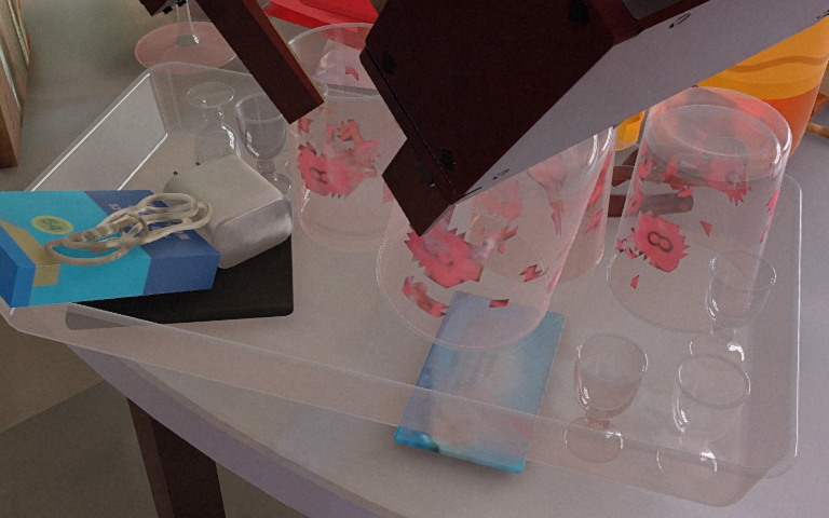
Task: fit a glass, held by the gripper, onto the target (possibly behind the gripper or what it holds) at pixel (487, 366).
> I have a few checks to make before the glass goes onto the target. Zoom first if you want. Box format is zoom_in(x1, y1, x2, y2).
zoom_in(260, 8, 770, 518)
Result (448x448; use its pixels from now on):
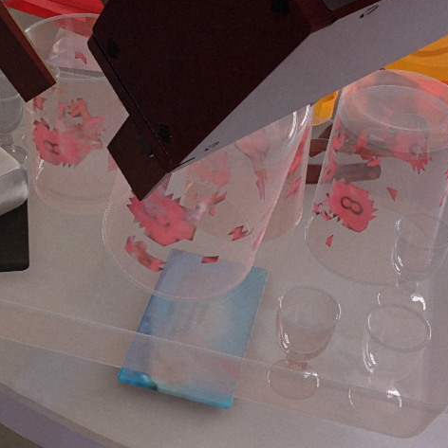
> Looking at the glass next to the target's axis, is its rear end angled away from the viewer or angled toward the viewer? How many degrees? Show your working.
If it were straight, the glass would be seen about 48° from end-on
It's seen about 38° from end-on
Its rear end leans 48 - 38 = 10° toward the viewer, so its lower end points away from the viewer
So: toward, 10°
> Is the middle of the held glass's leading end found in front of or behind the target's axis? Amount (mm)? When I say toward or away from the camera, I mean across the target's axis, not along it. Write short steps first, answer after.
Lower end at (179, 235), target at (199, 314)
Gap along the axis ≈ 61.0 mm
Pushed straight on, it lands at (172, 330)
Its miss has a component of 17.5 px toward the viewer
Scale that way ≈ 1.54 px/mm
Offset = 17.5 / 1.54 = 11.4 mm
So: in front, 11.4 mm
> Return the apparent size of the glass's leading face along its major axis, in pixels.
157 px
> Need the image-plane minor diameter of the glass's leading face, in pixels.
123 px
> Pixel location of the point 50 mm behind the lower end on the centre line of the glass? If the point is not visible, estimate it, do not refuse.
(205, 161)
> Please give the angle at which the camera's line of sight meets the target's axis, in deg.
43°
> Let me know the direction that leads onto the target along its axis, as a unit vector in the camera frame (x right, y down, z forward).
[-0.02, 0.75, 0.66]
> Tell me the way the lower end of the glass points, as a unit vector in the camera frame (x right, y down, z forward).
[-0.17, 0.59, 0.79]
